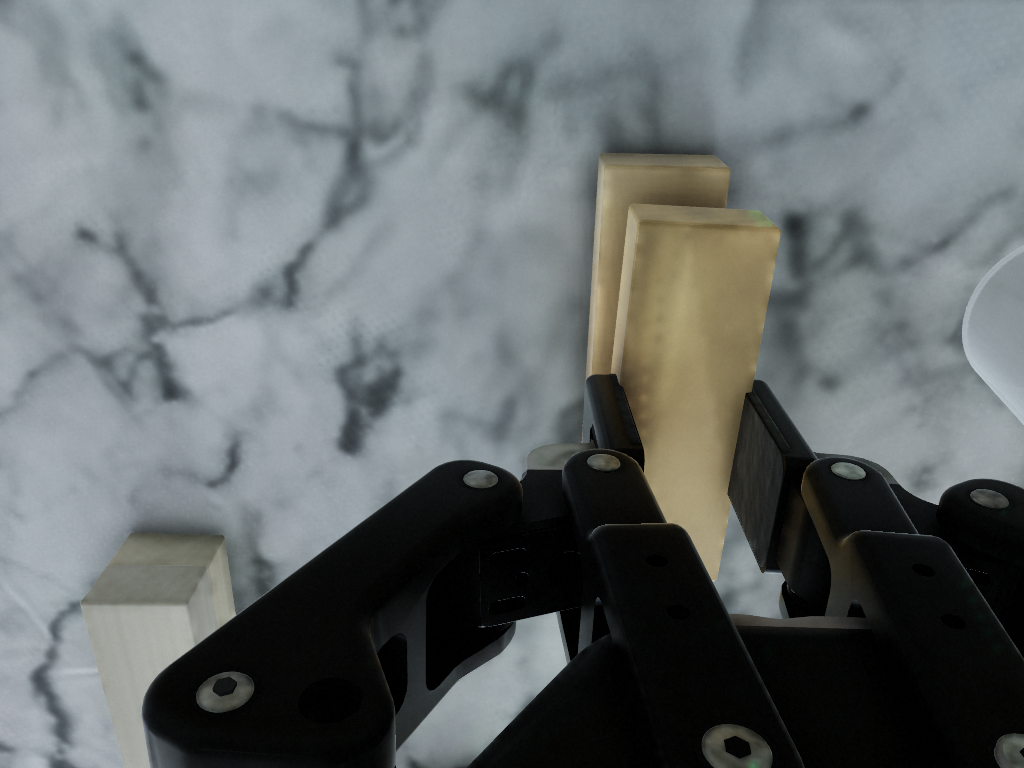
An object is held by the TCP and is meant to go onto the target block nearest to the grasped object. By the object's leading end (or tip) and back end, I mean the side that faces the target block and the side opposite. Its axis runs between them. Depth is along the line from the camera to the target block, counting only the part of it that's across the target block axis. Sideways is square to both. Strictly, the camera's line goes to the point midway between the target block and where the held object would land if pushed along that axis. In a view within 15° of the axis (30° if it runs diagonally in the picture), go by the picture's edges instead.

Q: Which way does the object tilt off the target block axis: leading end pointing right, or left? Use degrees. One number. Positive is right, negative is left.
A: -1
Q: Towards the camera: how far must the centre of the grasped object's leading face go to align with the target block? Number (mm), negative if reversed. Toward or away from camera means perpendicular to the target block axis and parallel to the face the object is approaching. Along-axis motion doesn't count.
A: 5.7
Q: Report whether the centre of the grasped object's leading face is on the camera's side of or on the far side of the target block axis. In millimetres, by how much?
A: Far side, 5.7 mm
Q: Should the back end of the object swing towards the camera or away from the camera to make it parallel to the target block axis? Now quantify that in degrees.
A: Away, 1 degree
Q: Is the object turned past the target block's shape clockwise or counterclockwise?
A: clockwise
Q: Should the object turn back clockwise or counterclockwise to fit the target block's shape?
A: counterclockwise
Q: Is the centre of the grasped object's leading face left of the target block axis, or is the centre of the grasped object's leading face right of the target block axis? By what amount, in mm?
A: Right, 0.2 mm
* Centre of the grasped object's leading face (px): (669, 387)
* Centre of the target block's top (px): (652, 343)
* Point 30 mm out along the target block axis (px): (674, 405)
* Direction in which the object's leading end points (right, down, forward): [0.01, -0.41, 0.91]
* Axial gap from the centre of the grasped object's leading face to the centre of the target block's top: 11.0 mm
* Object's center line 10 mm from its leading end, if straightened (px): (677, 409)
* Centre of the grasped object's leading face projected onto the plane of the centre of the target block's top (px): (661, 365)
